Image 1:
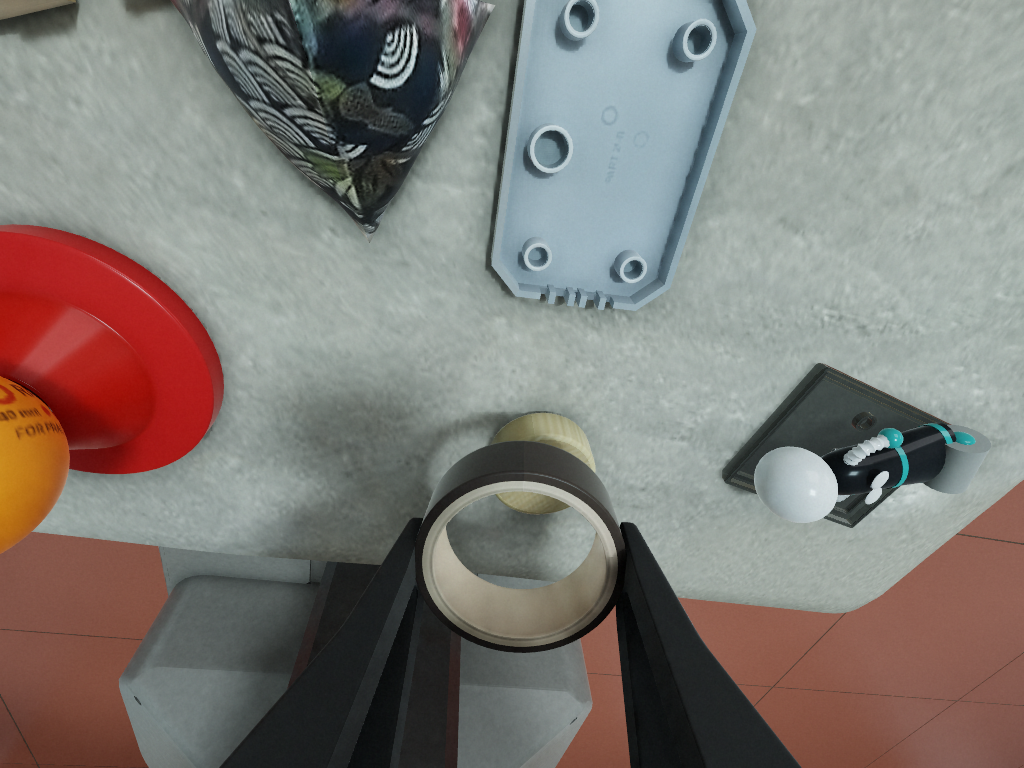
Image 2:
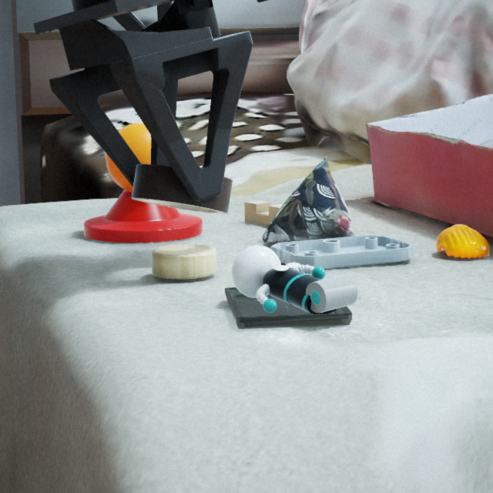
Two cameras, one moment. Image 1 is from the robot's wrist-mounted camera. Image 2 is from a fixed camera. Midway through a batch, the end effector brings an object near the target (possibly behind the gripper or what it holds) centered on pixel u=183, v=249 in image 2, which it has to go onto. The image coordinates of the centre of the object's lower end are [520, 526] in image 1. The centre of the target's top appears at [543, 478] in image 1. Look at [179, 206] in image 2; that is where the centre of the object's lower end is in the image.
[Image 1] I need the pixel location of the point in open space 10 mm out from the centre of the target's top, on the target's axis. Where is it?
[547, 502]

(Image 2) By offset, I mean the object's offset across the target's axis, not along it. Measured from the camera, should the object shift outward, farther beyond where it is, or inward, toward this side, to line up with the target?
Inward

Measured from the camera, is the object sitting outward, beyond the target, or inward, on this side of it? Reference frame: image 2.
Outward

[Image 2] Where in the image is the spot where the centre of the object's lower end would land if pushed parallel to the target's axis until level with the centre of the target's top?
[180, 246]

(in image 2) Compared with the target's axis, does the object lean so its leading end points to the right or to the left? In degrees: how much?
10° left

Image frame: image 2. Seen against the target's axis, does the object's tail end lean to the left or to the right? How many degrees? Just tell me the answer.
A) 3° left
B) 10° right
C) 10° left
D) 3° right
B

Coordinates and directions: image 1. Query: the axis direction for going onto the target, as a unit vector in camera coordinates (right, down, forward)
[-0.06, -0.52, 0.85]

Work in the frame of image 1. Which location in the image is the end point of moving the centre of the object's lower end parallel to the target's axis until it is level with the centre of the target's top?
[515, 472]

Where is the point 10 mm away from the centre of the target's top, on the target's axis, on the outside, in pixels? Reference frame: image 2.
[183, 229]

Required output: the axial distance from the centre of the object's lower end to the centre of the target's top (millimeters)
20.4

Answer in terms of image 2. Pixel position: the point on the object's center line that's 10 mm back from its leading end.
[182, 186]

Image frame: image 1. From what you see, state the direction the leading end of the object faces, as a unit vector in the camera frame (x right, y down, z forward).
[0.03, -0.29, 0.96]

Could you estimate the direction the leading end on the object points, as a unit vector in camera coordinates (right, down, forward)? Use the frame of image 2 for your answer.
[-0.15, 0.99, -0.04]

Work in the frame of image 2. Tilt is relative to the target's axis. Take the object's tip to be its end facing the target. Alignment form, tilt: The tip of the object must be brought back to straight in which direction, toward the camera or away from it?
The tip must be brought back 12° away from the camera.

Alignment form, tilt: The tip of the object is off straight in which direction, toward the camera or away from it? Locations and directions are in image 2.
The tip is off straight by 12° toward the camera.

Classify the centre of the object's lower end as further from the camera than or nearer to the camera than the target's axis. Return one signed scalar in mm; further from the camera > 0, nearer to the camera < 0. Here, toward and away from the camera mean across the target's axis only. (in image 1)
-3.6

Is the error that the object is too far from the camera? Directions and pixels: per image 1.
No
